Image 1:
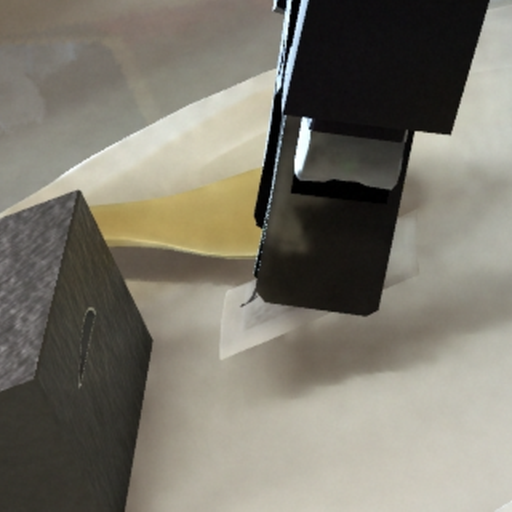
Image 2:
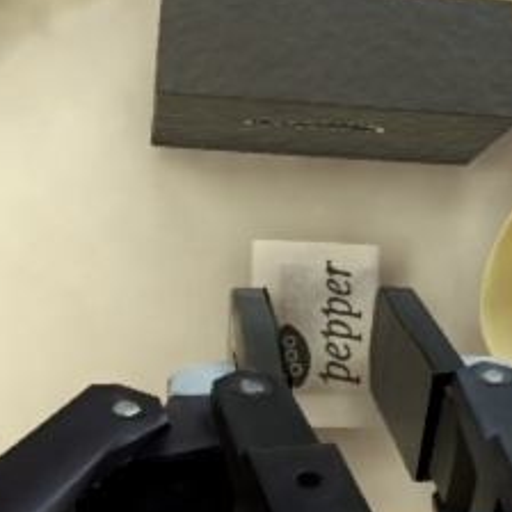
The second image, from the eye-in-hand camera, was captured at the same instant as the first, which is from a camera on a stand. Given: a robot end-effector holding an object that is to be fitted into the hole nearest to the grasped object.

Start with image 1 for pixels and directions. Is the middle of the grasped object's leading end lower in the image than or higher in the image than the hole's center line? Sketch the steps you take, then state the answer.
Leading end at (222, 322), hole at (84, 342)
Gap along the axis ≈ 23.6 mm
Pushed straight in, it lands at (99, 366)
Its miss has a component of 28.3 px toward the bottom of the picture
Scale that way ≈ 5.68 px/mm
Offset = 28.3 / 5.68 = 5.0 mm
So: Lower
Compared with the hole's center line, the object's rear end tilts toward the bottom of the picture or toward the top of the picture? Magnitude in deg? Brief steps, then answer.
Leading end at (222, 322)
30 mm back along its center line: (376, 255)
If it were straight, that would be at (381, 265)
The difference has a component of 11.4 px toward the top of the picture
At about 5.76 px/mm, that's 11.4 / 5.76 = 2.0 mm
Its rear end leans asin(2.0 / 30) = 4° that way, so its leading end points toward the bottom of the picture
So: 4° up
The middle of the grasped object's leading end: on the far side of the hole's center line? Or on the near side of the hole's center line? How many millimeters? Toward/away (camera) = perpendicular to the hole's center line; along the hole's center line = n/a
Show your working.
Image 1: leading end at (222, 322), hole at (84, 342)
Image 2: leading end at (316, 242), hole at (316, 124)
Let g be the gap along the axis, d the offset away from image 1's camera, and s the offset downward in image 1
s ≈ 5.0 mm
In image 1 it looks 23.8 mm out along the axis: 0.97 g + 0.26 d = 23.8
In image 2 it looks 0.4 mm across the axis (right is positive): 0.82 d - 0.57 s = 0.4
Solving: g = 23.5 mm, d = 4.0 mm
So: 4.0 mm to the far side
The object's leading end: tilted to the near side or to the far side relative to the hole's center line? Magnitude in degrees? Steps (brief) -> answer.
Leading end at (222, 322)
30 mm back along its center line: (376, 255)
If it were straight, that would be at (381, 265)
The difference has a component of 0.9 px to the near side
At about 0.97 px/mm, that's 0.9 / 0.97 = 0.9 mm
Its rear end leans asin(0.9 / 30) = 2° that way, so its leading end points to the far side
So: 2° to the far side
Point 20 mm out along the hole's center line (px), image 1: (189, 304)
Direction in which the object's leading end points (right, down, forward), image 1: [-0.90, 0.39, 0.19]
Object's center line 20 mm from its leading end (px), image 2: (315, 338)
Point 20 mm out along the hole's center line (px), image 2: (315, 218)
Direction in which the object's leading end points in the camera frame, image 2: [0.06, -0.90, 0.42]
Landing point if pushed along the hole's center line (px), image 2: (317, 134)
